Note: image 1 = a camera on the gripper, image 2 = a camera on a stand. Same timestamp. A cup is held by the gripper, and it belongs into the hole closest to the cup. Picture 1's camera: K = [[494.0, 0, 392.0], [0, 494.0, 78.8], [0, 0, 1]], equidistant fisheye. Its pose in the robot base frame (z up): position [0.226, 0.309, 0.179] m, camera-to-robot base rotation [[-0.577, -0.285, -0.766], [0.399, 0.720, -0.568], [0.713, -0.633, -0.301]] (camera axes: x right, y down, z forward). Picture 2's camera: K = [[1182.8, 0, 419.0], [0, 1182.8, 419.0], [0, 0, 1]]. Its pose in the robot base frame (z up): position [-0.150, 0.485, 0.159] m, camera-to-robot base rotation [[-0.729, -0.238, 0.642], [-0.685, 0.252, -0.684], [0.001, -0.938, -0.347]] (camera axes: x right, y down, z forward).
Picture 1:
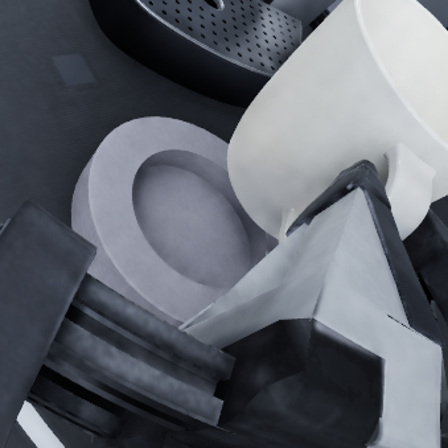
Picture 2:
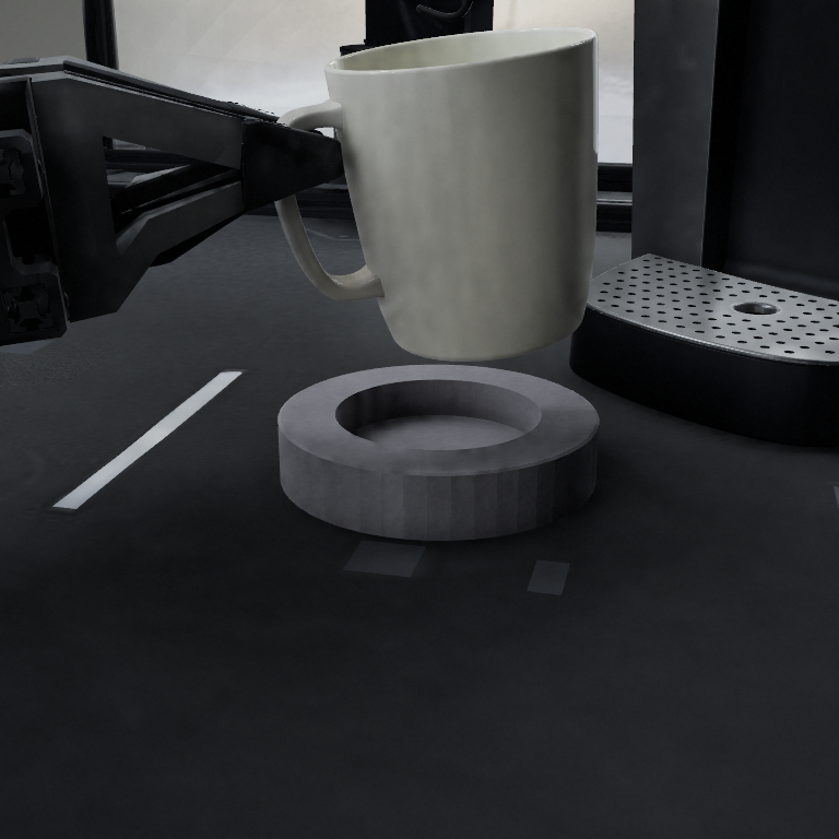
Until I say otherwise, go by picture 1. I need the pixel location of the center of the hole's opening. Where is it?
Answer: (203, 215)
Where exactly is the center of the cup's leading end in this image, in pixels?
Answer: (283, 182)
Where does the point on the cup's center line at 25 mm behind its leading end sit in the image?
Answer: (321, 155)
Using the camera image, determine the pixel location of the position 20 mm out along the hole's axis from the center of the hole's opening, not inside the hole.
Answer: (227, 191)
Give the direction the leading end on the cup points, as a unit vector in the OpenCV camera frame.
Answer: [-0.73, 0.56, 0.41]
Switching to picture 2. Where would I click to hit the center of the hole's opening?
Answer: (438, 411)
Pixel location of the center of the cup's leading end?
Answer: (487, 329)
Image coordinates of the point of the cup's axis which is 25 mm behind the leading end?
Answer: (480, 254)
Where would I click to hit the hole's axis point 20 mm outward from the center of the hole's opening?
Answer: (438, 355)
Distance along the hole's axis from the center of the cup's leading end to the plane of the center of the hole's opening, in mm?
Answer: 33.1 mm
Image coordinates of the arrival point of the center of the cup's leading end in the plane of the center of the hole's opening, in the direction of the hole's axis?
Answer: (485, 427)
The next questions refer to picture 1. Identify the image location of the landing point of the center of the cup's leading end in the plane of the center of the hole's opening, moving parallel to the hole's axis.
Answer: (240, 220)
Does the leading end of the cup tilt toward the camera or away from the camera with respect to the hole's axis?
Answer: Away
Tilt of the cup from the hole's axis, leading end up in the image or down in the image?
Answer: Up
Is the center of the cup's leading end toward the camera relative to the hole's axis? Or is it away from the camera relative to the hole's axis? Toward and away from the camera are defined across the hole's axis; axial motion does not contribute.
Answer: Away
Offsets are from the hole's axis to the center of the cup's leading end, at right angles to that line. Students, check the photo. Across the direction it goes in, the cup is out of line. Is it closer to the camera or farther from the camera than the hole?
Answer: Farther
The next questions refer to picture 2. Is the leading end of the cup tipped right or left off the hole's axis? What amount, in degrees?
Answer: 6.7° right
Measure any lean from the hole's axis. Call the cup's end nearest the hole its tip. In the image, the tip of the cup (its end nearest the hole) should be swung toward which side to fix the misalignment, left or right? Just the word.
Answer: left
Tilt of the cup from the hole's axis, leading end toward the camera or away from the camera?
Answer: Away
